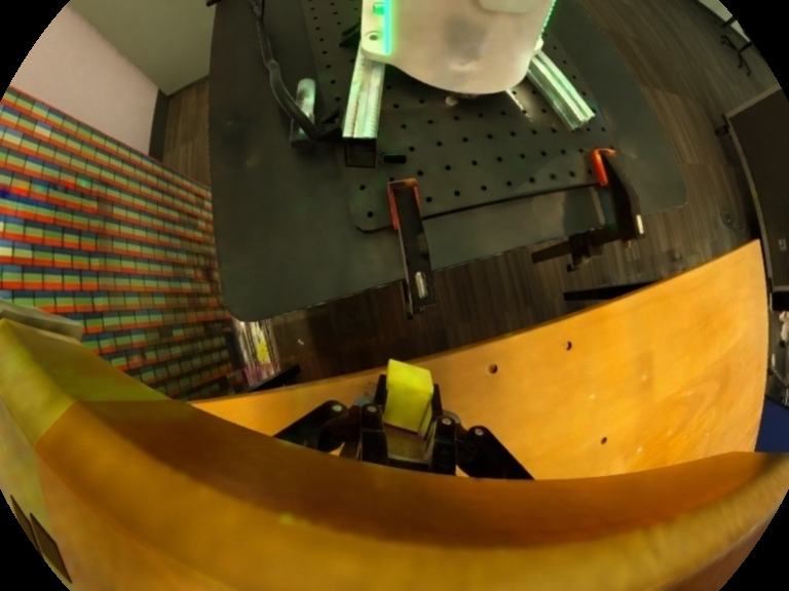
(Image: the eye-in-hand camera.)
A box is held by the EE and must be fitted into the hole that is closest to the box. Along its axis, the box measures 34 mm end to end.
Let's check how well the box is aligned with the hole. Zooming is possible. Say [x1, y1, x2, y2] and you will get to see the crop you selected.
[330, 350, 450, 470]
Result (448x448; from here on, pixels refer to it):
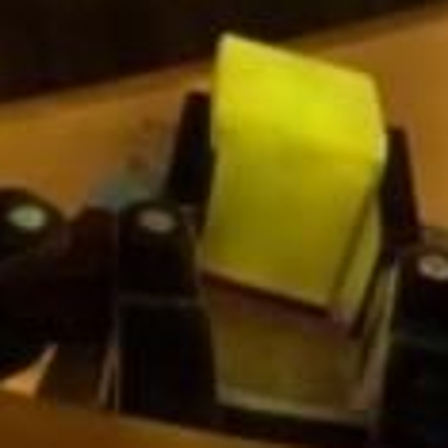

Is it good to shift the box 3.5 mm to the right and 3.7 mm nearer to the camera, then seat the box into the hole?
Not yet. That move goes the wrong way. Shift the box 3.5 mm to the right and 3.7 mm further from the camera. Then slide it straight in.
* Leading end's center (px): (258, 239)
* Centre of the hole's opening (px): (274, 252)
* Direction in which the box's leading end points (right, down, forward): [-0.20, 0.92, 0.33]
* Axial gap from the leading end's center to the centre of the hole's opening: 5.3 mm
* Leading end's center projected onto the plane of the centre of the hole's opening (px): (252, 259)
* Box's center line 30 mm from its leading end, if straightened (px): (293, 115)
